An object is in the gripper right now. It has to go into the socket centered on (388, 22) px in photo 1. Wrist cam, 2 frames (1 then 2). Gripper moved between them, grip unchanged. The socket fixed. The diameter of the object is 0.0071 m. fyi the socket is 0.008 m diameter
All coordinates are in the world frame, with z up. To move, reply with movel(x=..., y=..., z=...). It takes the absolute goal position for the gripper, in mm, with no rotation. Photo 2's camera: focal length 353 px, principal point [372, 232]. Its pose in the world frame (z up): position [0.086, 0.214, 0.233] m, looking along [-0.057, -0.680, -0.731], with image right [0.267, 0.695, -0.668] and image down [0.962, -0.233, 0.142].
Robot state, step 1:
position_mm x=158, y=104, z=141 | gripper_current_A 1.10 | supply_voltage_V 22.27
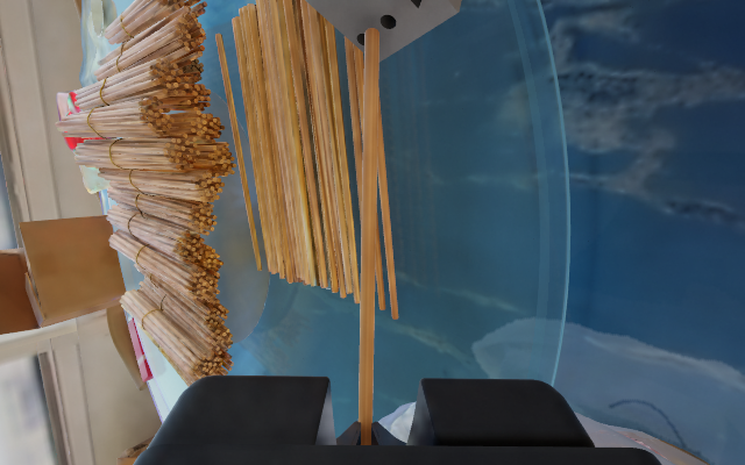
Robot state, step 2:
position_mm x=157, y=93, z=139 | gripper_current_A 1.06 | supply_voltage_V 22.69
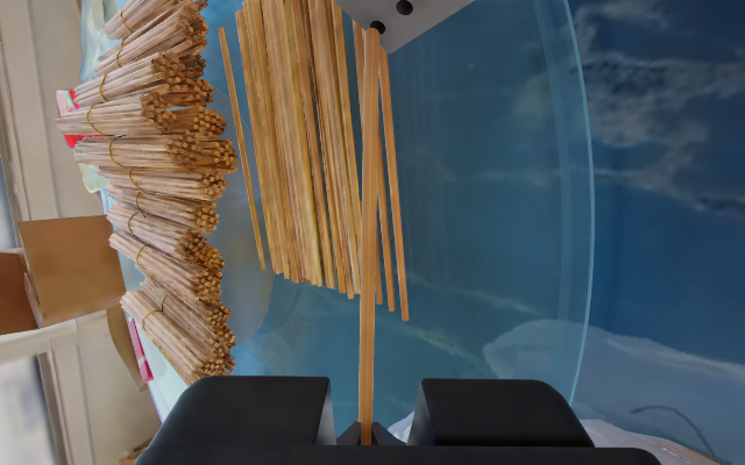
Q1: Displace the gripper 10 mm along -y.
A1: movel(x=157, y=83, z=139)
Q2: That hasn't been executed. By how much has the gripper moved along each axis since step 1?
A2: x=-1, y=-11, z=-2
